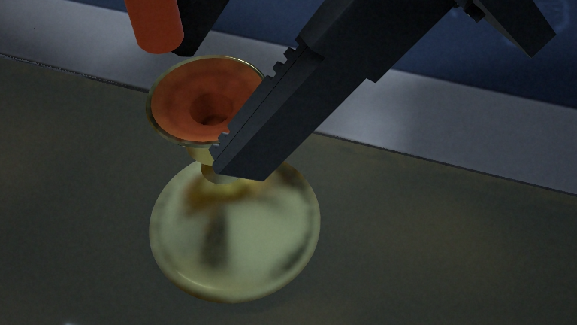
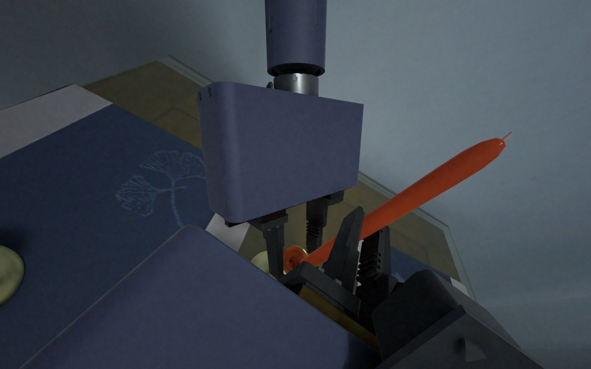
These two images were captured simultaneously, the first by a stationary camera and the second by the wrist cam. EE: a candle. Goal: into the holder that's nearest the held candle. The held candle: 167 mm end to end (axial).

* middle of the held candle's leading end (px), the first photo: [161, 40]
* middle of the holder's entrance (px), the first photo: [208, 96]
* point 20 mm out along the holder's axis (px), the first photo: [196, 39]
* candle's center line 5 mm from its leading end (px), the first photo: [156, 23]
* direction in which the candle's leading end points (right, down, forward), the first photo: [0.02, 0.63, 0.78]
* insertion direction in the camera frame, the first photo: [0.02, 0.59, 0.81]
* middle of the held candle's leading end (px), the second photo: [305, 265]
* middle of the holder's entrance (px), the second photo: [296, 261]
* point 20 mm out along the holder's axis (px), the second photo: [305, 255]
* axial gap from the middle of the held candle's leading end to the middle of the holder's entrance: 18.6 mm
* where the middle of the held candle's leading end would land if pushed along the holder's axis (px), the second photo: [296, 270]
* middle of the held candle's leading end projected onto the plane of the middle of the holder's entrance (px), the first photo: [176, 93]
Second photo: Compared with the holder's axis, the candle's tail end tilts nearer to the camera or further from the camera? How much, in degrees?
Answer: nearer, 2 degrees
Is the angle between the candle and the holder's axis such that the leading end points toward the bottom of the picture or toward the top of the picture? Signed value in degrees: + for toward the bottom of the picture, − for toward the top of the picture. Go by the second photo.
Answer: 1
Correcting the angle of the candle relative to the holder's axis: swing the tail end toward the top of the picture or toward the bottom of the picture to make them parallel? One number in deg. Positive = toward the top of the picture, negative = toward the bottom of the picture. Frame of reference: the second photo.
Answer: -1
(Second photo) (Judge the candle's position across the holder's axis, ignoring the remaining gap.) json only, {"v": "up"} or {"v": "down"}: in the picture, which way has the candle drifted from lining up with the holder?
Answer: {"v": "down"}
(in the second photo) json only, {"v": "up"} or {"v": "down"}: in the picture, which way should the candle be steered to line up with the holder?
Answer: {"v": "up"}
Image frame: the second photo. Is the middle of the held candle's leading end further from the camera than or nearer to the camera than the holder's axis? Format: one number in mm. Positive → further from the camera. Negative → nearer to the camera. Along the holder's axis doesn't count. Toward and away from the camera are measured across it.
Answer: -5.4
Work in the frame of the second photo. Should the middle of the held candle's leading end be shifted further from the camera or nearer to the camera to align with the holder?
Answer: further
